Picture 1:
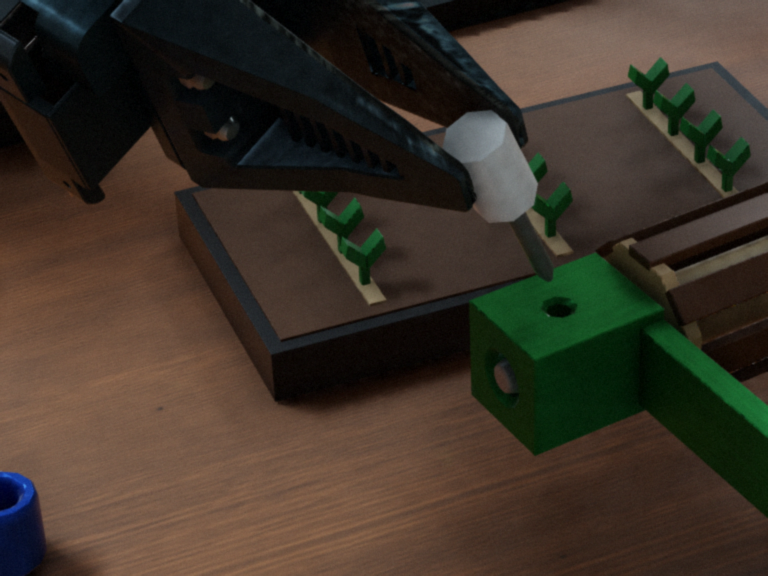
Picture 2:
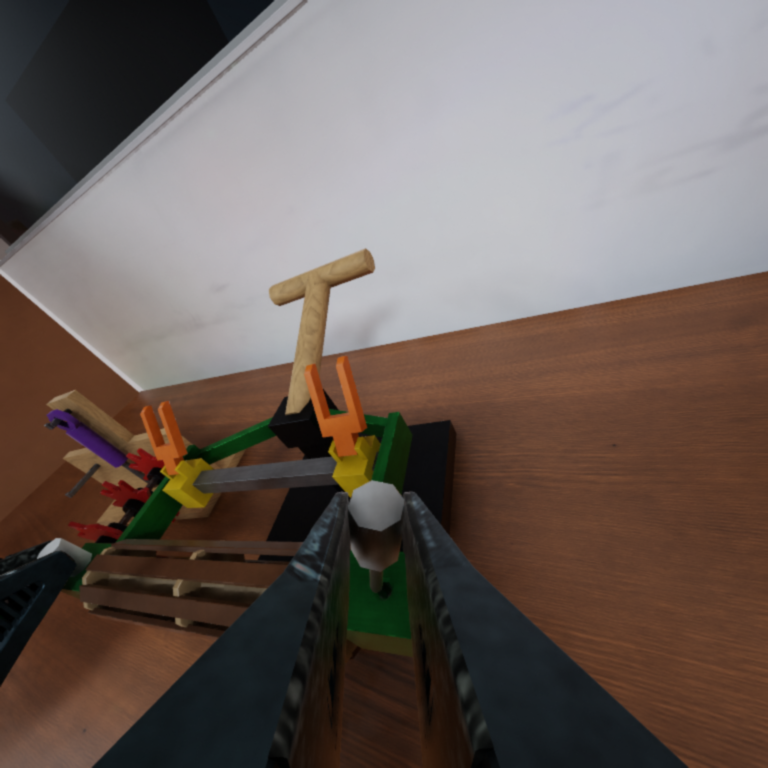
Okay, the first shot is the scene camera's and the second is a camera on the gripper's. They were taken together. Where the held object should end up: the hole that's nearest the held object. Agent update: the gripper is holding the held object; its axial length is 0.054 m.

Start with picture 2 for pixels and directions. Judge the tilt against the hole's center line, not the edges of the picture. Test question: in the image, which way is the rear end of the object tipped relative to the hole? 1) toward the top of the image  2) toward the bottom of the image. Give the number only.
1
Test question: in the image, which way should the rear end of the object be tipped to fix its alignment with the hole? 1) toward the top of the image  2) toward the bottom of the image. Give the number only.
2
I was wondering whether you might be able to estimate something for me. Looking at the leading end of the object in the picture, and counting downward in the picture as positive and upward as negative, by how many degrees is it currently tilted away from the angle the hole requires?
+16°
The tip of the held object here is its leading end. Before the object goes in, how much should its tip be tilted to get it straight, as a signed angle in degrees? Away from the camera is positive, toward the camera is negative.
-19°
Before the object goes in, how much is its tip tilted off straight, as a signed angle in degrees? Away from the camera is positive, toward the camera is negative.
+19°
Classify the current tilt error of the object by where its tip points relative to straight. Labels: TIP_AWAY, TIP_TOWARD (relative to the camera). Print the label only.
TIP_AWAY
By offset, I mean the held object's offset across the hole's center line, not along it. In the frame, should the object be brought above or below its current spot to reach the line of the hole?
Above
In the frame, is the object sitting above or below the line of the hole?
Below
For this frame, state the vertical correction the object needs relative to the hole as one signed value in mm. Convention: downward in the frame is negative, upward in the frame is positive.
+2 mm
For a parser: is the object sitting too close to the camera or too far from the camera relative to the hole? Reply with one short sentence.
It is too close to the camera.
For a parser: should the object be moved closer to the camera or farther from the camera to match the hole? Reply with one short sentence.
It should be moved farther from the camera.
